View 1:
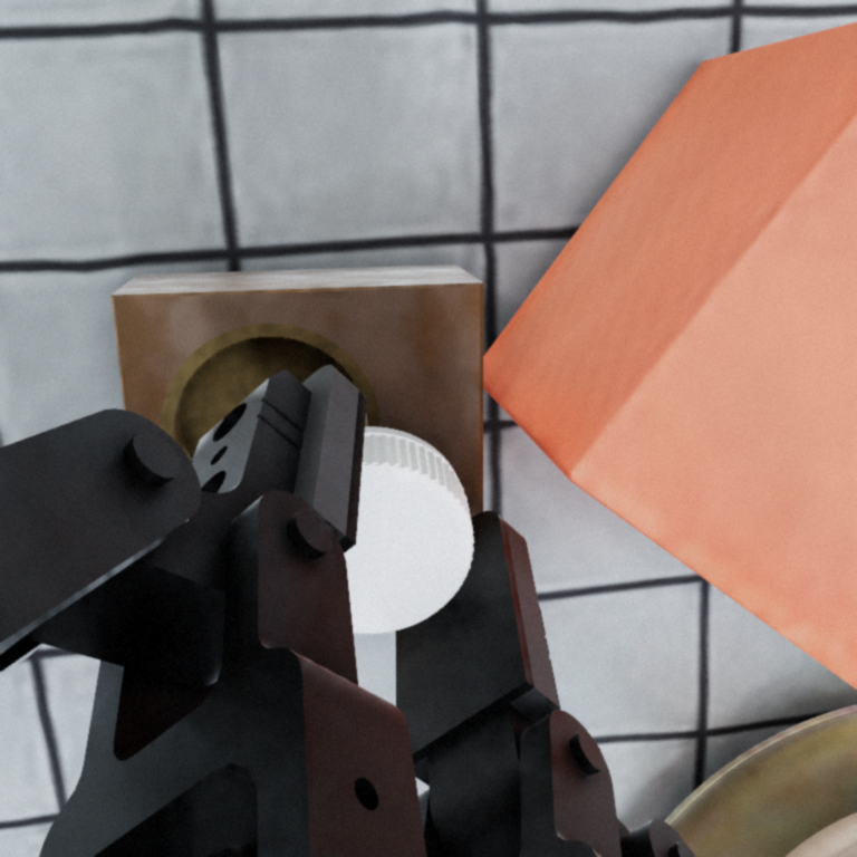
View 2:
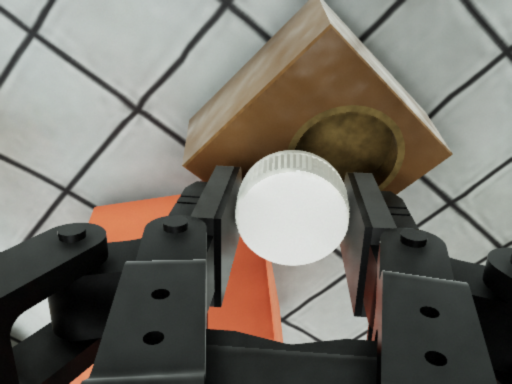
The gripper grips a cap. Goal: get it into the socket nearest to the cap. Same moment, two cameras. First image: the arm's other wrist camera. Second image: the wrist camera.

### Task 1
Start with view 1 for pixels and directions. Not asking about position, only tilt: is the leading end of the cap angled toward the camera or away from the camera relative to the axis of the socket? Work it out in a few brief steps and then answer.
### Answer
Leading end at [368, 510]
10 mm back along its center line: [371, 548]
If it were straight, that would be at [374, 536]
The difference has a component of 12.3 px away from the camera
At about 6.49 px/mm, that's 12.3 / 6.49 = 1.9 mm
Its rear end leans asin(1.9 / 10) = 11° that way, so its leading end points toward the camera
Final answer: toward
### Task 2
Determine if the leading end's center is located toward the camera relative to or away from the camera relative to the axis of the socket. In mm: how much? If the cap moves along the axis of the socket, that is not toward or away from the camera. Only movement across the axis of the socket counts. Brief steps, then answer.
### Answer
View 1: leading end at [368, 510], socket at [272, 430]
View 2: leading end at [292, 198], socket at [345, 159]
Let g be the gap along the axis, d the offset away from view 1's camera, and s the offset to the right in view 1
s ≈ 13.8 mm
In view 1 it looks 11.2 mm out along the axis: 0.28 g + 0.95 d - 0.16 s = 11.2
In view 2 it looks 5.9 mm out along the axis: 0.58 g - 0.73 d + 0.37 s = 5.9
Solving: g = 14.0 mm, d = 10.0 mm
Final answer: away, 10.0 mm
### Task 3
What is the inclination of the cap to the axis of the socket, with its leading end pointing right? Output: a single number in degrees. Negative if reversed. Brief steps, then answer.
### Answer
Leading end at [368, 510]
10 mm back along its center line: [371, 548]
If it were straight, that would be at [374, 536]
The difference has a component of 3.7 px left
At about 7.04 px/mm, that's 3.7 / 7.04 = 0.5 mm
Its rear end leans asin(0.5 / 10) = 3° that way, so its leading end points right
Final answer: 3
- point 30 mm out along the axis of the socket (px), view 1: [268, 495]
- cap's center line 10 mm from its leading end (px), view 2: [292, 216]
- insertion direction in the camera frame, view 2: [-0.03, -0.60, 0.80]
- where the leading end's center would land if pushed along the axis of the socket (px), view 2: [288, 170]
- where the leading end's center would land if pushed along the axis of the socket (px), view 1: [362, 480]
